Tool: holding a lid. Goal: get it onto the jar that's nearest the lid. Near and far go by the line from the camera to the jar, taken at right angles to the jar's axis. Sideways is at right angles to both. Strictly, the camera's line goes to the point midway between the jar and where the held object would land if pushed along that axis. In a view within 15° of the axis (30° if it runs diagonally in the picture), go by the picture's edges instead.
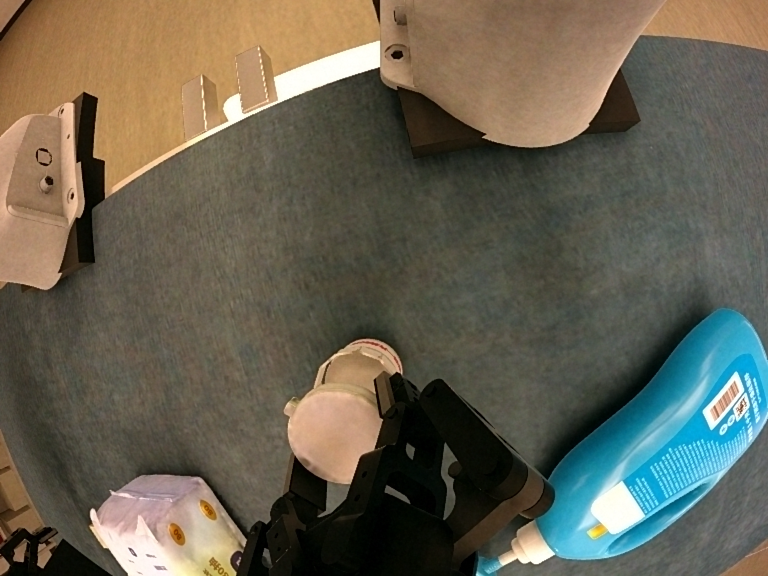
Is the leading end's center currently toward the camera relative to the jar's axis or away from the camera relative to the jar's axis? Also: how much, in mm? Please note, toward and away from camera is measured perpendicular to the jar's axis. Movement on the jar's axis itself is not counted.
away, 9.4 mm
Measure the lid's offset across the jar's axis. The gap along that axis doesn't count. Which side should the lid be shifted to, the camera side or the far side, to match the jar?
The camera side, 9.4 mm.
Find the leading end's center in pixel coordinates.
(344, 428)
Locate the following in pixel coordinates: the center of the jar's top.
(355, 392)
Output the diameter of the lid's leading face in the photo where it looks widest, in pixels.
101 px
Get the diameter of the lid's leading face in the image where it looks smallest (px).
87 px
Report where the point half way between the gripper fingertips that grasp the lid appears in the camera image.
(348, 426)
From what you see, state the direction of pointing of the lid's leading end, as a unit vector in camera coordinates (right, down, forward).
[0.10, -0.04, 0.99]
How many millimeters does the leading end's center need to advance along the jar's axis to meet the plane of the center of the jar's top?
27.5 mm
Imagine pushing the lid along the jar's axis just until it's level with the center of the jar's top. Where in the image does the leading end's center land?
(355, 408)
